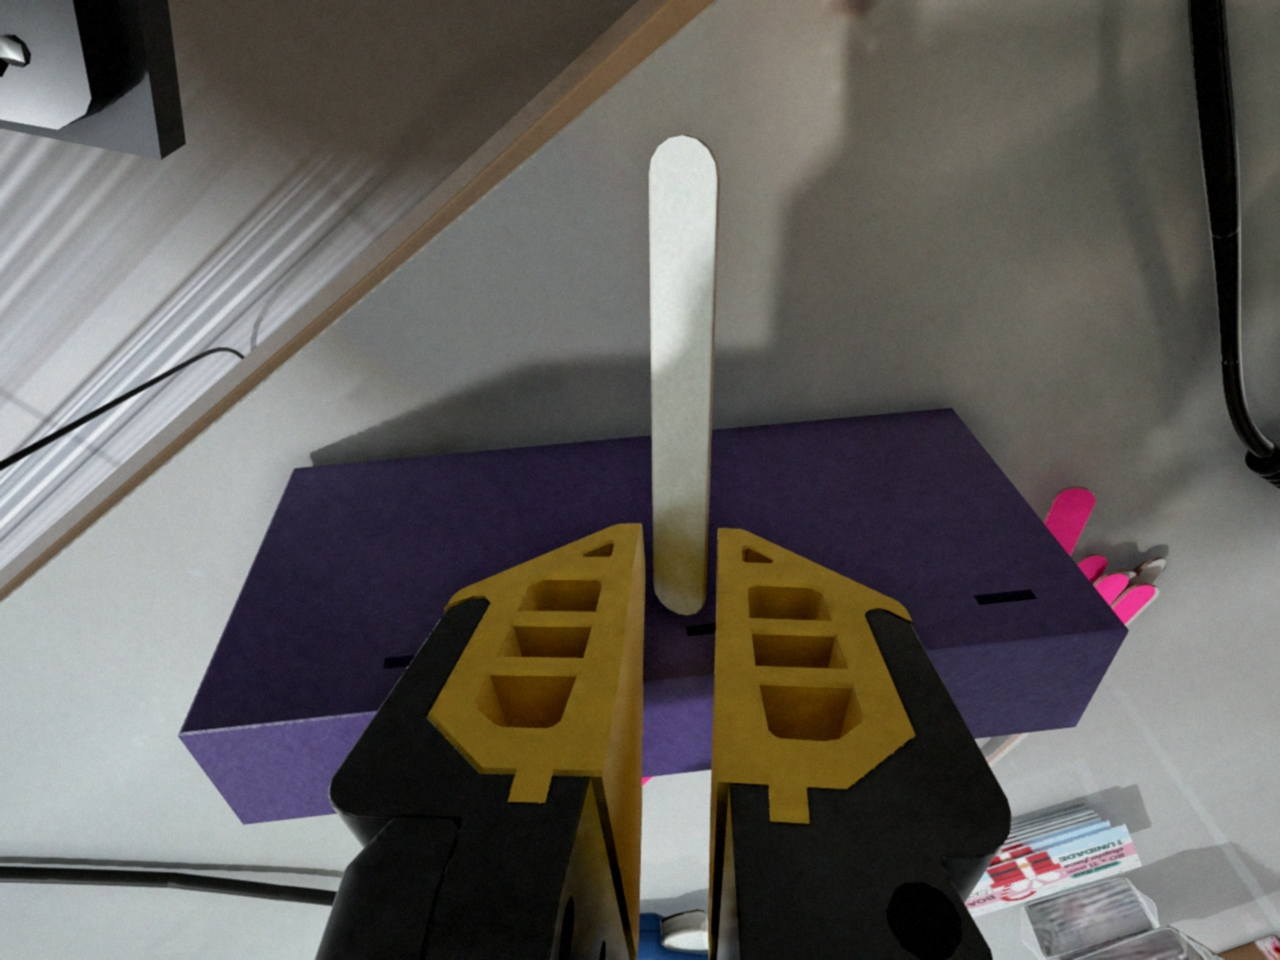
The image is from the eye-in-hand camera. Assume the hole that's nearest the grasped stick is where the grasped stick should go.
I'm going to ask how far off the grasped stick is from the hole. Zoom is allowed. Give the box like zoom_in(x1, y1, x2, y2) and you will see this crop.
zoom_in(580, 480, 810, 710)
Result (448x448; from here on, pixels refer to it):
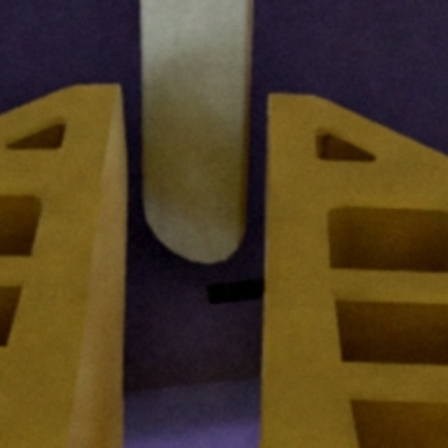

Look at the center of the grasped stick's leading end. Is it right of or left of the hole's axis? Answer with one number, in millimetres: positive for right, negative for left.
-7

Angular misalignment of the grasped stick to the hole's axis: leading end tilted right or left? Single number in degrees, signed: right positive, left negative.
-1

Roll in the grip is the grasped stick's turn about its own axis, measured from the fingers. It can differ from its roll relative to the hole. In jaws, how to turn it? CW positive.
-24°

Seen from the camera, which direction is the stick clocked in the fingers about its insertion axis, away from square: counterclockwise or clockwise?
clockwise

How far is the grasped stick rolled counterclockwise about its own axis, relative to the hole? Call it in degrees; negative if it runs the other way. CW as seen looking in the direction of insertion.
-34

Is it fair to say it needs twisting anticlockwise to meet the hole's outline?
Yes

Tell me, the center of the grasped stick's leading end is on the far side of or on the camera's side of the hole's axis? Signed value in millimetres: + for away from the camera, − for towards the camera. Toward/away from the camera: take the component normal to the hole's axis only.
0

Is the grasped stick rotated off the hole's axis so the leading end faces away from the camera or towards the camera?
towards

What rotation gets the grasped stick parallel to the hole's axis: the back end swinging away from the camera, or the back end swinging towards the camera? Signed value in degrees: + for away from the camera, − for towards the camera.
-8
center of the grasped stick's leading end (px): (193, 257)
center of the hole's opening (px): (266, 288)
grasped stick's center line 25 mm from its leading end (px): (195, 35)
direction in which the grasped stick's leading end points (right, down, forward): [0.02, 0.86, 0.51]
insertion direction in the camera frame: [0.04, 0.78, 0.62]
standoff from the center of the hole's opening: 4 mm
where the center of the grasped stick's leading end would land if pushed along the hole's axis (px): (193, 284)
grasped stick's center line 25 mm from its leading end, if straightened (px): (191, 58)
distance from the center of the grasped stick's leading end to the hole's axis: 7 mm
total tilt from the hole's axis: 8 deg
